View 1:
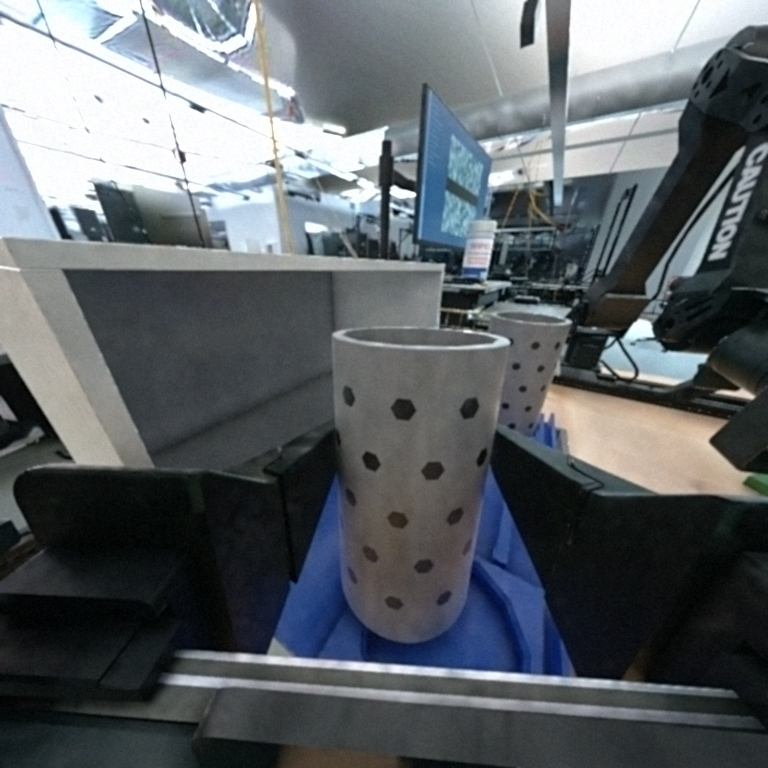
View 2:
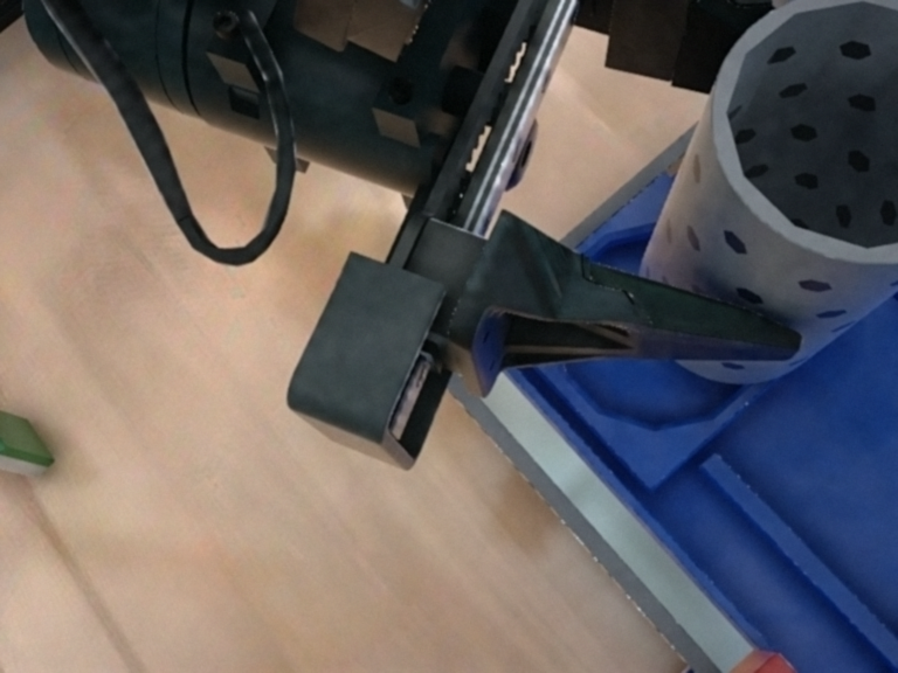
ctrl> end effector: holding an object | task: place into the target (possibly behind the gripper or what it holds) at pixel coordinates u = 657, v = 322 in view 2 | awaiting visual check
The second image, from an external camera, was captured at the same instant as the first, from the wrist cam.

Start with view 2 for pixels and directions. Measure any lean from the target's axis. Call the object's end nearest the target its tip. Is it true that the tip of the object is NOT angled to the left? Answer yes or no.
no
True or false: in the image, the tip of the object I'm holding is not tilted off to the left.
False
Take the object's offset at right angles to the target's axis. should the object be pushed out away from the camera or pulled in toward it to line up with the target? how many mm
pulled in toward the camera, 13 mm
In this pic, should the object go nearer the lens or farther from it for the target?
Nearer
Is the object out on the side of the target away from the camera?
Yes
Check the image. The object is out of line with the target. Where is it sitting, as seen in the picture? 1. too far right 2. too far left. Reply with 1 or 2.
1
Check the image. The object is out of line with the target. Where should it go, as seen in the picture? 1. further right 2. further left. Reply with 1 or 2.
2
